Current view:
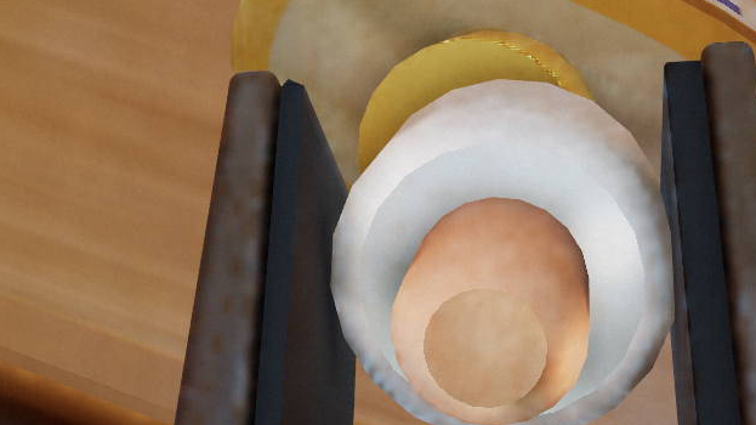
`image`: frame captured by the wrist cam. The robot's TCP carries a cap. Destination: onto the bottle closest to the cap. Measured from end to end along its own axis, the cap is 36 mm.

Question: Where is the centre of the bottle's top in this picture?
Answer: x=468, y=155

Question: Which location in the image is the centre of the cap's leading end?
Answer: x=512, y=230

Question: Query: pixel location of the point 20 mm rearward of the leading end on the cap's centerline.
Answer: x=499, y=286

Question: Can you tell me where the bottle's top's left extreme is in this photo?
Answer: x=356, y=151

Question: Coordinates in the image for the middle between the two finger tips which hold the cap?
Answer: x=498, y=145

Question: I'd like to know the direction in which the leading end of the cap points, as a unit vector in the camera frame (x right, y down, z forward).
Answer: [0.14, -0.15, 0.98]

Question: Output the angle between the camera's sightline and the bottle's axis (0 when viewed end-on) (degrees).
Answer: 14.4

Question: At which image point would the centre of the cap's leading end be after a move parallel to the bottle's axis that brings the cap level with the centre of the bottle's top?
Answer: x=524, y=214

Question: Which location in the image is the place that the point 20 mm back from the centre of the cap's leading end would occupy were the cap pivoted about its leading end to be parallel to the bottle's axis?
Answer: x=474, y=278

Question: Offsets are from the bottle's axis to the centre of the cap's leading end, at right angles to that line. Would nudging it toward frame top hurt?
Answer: No

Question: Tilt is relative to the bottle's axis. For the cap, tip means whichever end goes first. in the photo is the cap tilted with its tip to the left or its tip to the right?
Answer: left

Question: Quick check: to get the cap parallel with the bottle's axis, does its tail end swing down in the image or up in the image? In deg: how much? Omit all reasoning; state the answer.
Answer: 1.8° up
